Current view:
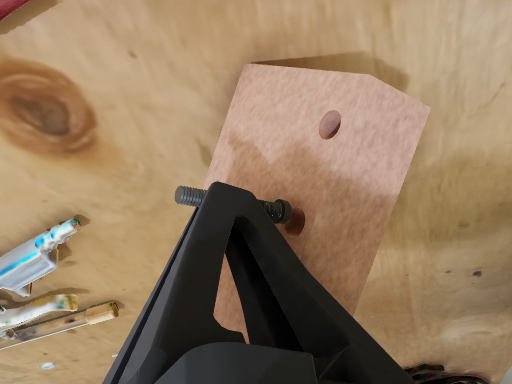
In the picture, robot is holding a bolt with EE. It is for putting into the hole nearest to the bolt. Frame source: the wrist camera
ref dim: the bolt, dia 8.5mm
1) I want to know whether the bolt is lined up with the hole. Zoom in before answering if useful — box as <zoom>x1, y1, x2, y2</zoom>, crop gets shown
<zoom>260, 180, 360, 280</zoom>
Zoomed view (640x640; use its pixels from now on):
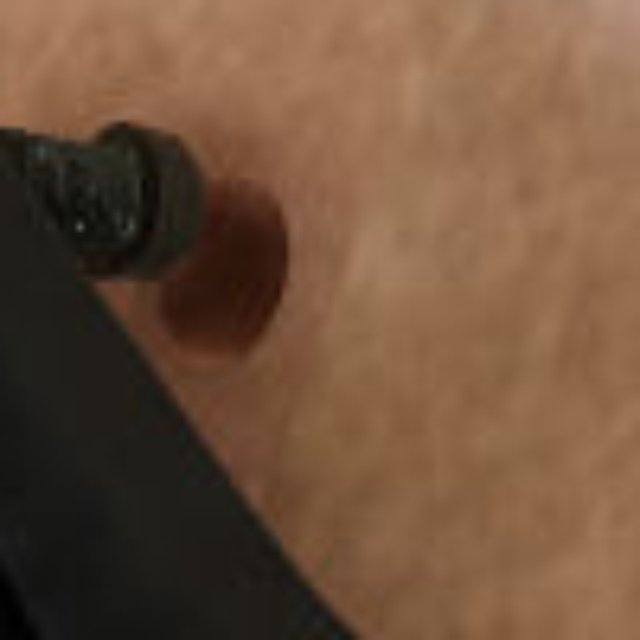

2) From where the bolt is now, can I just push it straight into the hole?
Not yet. Tilt the bolt's back end 4 degrees up in the image and 3 degrees towards the camera, pivoting on its leading end. Shift the bolt 2.4 mm down in the image and 2.6 mm towards the camera. Then push it straight in.
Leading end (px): (172, 211)
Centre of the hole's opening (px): (222, 270)
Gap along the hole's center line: 2.2 mm
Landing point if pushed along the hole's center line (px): (203, 219)
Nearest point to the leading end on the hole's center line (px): (191, 262)
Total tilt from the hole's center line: 5 degrees
